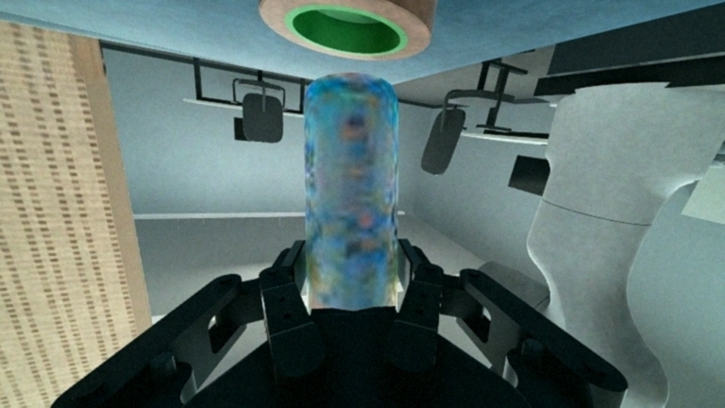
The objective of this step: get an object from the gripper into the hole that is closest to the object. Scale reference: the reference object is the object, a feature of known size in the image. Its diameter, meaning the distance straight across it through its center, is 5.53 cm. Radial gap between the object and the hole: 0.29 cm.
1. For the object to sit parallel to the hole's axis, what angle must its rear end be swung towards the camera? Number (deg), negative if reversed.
-15
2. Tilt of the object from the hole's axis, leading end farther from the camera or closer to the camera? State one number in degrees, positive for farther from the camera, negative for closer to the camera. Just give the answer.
15
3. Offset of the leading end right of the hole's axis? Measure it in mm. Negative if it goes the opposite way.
5.2
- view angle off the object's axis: 68 deg
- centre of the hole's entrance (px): (347,35)
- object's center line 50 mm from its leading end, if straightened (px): (343,175)
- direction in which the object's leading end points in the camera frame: [0.00, -1.00, -0.05]
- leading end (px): (351,93)
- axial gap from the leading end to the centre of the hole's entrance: 30.6 mm
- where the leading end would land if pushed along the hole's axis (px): (357,33)
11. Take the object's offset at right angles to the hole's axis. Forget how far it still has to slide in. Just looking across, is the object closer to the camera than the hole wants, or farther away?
closer
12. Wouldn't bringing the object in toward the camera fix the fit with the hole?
No
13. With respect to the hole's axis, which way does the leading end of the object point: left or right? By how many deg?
left, 6 deg
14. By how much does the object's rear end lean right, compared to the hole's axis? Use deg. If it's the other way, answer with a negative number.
6
